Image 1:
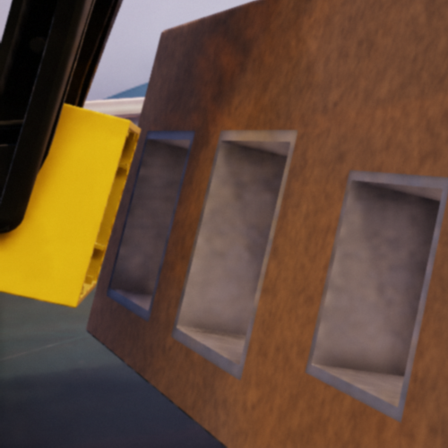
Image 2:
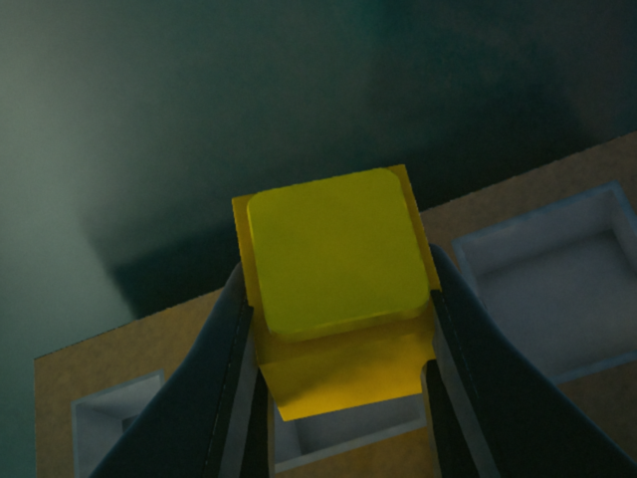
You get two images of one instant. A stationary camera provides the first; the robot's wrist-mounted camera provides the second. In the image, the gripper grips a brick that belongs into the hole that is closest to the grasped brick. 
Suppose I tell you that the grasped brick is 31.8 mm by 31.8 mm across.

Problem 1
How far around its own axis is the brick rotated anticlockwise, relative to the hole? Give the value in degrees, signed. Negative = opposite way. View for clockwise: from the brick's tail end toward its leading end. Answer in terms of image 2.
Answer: -2
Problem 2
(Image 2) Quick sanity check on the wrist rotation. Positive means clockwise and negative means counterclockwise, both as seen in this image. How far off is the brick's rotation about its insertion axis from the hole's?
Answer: 2°
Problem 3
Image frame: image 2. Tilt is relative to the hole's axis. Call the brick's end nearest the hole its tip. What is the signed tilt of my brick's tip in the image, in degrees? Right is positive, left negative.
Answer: -17°
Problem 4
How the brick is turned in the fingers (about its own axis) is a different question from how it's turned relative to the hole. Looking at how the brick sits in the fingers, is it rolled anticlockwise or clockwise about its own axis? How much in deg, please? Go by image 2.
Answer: Anticlockwise, 9°
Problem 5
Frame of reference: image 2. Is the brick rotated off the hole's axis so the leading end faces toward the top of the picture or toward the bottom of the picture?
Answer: Down
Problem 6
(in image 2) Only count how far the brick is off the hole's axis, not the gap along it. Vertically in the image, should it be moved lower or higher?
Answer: Lower
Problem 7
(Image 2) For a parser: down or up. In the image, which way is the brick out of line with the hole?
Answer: up
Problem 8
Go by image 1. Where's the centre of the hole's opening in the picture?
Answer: (229, 241)
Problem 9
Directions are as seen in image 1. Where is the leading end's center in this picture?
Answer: (111, 210)
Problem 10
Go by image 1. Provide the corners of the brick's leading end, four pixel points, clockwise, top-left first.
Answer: (131, 120), (141, 128), (95, 287), (75, 308)
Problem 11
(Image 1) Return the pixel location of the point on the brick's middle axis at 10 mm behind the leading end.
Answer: (54, 196)
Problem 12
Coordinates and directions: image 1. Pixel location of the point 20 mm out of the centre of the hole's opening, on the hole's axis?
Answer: (118, 220)
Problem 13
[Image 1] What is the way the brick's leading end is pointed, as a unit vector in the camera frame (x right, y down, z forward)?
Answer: [0.94, 0.27, 0.22]
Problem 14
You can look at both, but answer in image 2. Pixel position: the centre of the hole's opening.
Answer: (327, 367)
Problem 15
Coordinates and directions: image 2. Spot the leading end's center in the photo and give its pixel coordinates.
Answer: (343, 334)
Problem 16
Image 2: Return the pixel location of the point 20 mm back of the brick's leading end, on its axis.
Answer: (340, 299)
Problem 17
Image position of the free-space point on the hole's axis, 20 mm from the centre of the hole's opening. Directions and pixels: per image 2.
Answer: (296, 344)
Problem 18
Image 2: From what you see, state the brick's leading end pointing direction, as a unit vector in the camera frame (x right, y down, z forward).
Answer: [0.06, 0.45, 0.89]
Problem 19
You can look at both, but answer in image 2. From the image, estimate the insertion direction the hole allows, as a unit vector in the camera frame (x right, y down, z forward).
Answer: [0.35, 0.40, 0.85]
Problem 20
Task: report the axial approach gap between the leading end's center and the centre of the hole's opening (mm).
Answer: 19 mm
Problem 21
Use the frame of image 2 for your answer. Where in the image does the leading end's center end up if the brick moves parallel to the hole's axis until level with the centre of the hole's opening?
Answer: (368, 358)
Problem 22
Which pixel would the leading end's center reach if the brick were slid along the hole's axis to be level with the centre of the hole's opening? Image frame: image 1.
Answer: (213, 230)
